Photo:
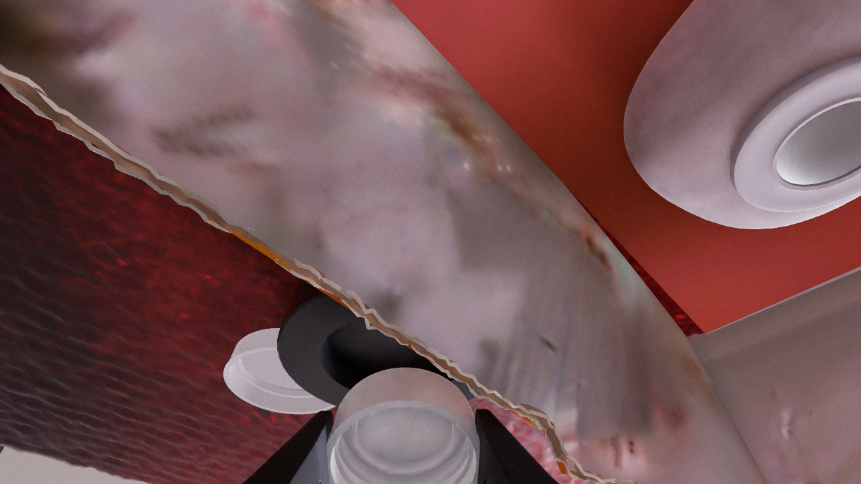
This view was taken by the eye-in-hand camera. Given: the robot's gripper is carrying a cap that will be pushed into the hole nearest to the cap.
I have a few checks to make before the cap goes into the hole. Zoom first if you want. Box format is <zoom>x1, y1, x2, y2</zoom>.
<zoom>200, 164, 520, 484</zoom>
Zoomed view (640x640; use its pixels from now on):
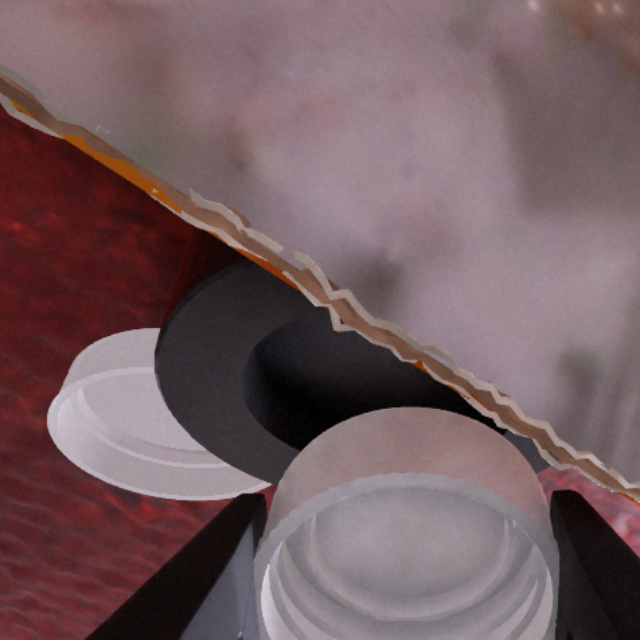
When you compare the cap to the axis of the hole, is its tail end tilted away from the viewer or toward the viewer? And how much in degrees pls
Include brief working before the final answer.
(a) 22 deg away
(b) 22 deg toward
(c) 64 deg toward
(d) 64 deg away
If it were straight, the cap would be seen about 63° from end-on
It's seen about 41° from end-on
Its tail end leans 63 - 41 = 22° toward the viewer, so its leading end points away from the viewer
Answer: b
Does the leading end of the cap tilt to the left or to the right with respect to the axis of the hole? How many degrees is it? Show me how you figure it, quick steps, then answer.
Leading end at x=410, y=515
10 mm back along its center line: x=408, y=578
If it were straight, that would be at x=406, y=598
The difference has a component of 0.2 px to the right
At about 8.81 px/mm, that's 0.2 / 8.81 = 0.0 mm
Its tail end leans asin(0.0 / 10) = 0° that way
Answer: 0 deg
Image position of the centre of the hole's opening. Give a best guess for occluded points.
x=383, y=395
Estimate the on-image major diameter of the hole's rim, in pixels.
284 px
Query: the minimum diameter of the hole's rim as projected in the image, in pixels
163 px
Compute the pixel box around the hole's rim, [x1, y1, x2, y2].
[240, 305, 524, 468]
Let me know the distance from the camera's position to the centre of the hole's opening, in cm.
12.9 cm
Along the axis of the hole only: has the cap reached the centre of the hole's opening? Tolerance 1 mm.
no
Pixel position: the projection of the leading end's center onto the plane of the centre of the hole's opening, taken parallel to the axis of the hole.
x=415, y=397
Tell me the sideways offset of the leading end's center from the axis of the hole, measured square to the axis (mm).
4.4 mm
